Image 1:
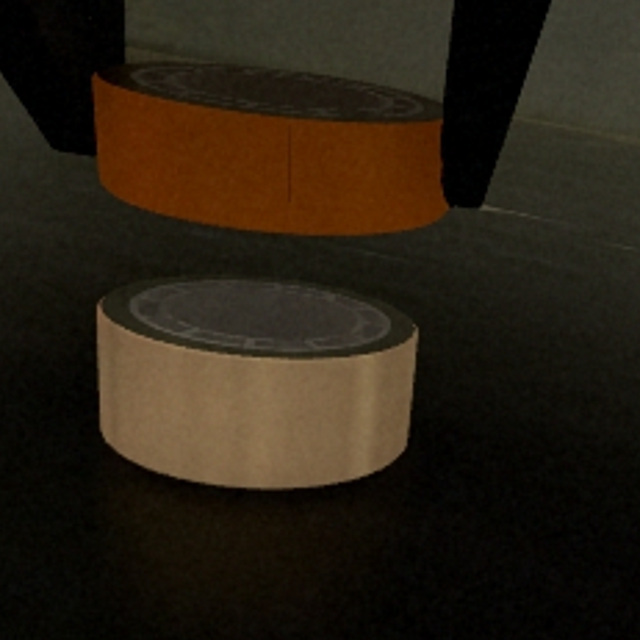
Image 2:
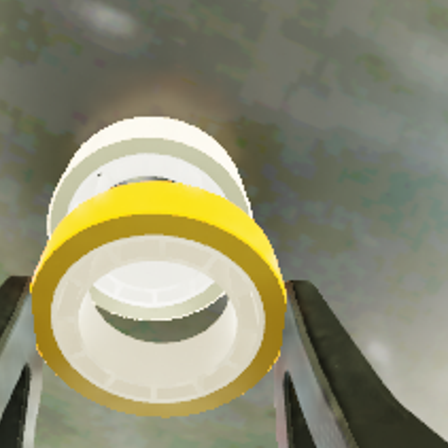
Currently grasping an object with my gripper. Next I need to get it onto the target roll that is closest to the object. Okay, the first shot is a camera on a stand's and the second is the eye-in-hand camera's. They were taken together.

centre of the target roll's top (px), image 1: [264, 312]
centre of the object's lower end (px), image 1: [281, 190]
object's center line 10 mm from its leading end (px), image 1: [282, 108]
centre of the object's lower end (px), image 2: [159, 288]
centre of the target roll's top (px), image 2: [150, 234]
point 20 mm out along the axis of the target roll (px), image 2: [146, 279]
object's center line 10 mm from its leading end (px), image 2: [157, 319]
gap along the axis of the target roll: 17.1 mm
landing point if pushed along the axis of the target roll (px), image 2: [160, 249]
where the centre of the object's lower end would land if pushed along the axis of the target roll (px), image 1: [276, 320]

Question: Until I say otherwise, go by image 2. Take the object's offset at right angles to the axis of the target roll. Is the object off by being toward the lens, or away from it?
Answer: Away from the lens, 3.2 mm.

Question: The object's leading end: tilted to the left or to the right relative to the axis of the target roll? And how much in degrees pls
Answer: 0.8° right

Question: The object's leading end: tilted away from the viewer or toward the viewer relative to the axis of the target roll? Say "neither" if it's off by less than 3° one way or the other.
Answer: toward

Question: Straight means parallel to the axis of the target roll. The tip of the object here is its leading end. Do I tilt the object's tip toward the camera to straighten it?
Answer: No.

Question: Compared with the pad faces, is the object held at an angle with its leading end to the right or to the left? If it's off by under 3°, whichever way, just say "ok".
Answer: ok
